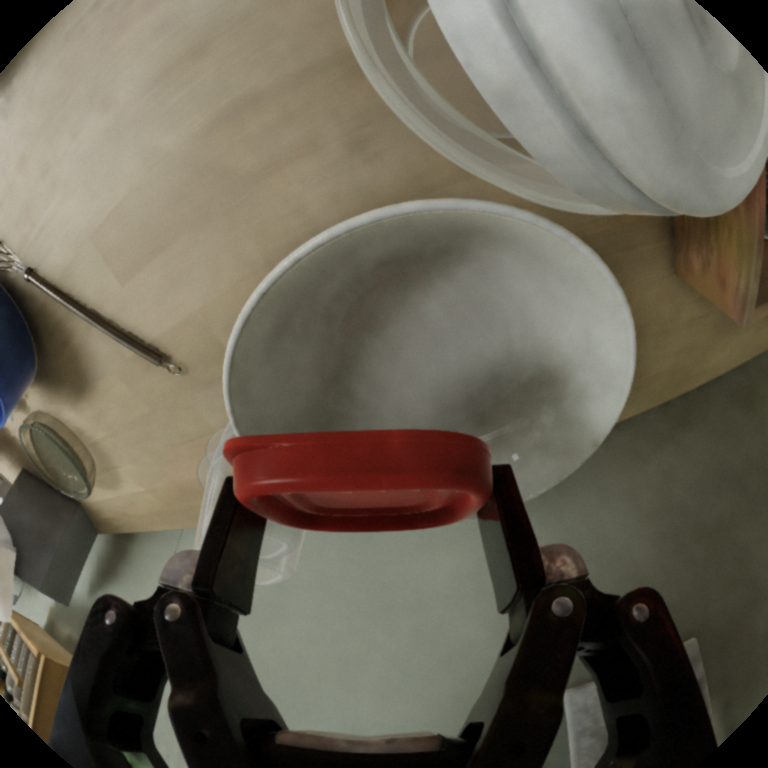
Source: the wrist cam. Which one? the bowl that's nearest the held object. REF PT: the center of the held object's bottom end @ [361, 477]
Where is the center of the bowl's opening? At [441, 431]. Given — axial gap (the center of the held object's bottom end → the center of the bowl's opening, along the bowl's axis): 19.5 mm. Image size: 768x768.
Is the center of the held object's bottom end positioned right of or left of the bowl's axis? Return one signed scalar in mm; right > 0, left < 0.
-25

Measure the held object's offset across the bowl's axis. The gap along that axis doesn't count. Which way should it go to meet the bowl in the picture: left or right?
Right

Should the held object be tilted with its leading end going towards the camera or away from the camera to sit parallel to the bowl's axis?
Away

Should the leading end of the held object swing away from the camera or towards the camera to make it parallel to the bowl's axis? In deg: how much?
Away, 18 deg

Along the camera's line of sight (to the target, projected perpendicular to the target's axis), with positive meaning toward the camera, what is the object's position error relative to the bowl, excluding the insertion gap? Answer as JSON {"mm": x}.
{"mm": 4}

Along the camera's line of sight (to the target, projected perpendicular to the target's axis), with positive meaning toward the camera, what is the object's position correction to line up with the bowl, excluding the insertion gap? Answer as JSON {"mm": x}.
{"mm": -4}
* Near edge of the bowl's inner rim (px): [445, 210]
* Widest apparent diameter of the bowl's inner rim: 402 px
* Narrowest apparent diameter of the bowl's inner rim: 309 px
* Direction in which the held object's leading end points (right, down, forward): [-0.03, -0.84, 0.54]
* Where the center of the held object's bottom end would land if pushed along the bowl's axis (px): [363, 427]
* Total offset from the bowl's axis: 26 mm
